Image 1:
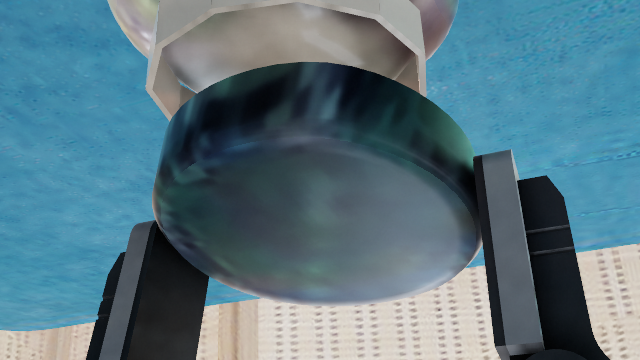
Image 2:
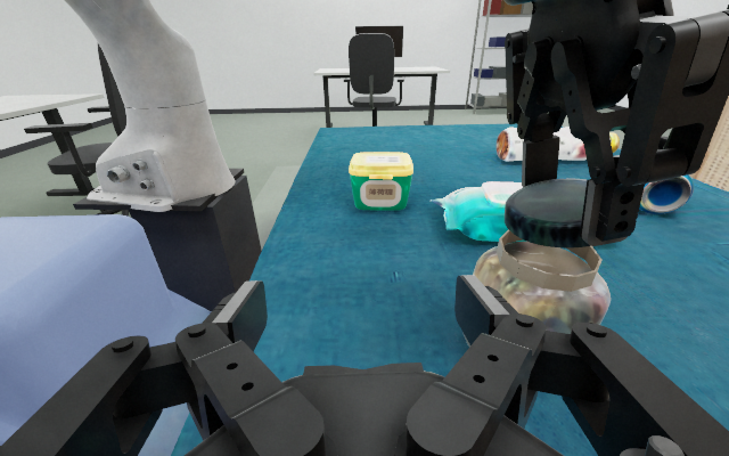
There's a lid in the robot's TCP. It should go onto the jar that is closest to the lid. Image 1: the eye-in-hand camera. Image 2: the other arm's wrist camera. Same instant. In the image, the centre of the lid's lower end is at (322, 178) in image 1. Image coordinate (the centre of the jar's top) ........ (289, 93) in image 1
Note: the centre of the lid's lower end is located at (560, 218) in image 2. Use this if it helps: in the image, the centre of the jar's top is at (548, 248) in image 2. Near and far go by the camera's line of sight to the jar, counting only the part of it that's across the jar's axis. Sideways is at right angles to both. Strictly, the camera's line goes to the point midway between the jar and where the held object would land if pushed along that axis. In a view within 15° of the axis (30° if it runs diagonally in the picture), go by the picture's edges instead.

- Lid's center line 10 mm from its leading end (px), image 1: (320, 218)
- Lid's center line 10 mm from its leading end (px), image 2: (561, 205)
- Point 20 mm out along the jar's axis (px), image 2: (556, 222)
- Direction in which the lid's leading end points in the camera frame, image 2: [0.21, 0.85, 0.49]
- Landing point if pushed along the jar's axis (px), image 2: (552, 244)
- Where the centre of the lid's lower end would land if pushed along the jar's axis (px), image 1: (319, 99)
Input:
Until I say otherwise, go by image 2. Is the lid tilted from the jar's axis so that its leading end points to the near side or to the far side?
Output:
Far side
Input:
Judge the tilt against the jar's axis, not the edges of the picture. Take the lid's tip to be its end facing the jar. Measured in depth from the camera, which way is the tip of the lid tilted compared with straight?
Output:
Away from the camera
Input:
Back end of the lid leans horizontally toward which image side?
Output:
Left
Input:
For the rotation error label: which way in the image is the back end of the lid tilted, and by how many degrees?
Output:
Left, 9°
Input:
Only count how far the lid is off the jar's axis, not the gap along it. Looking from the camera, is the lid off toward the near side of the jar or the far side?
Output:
Far side
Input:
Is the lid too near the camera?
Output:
No
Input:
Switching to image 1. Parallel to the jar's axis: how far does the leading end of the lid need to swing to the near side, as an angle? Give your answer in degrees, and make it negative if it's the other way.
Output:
10
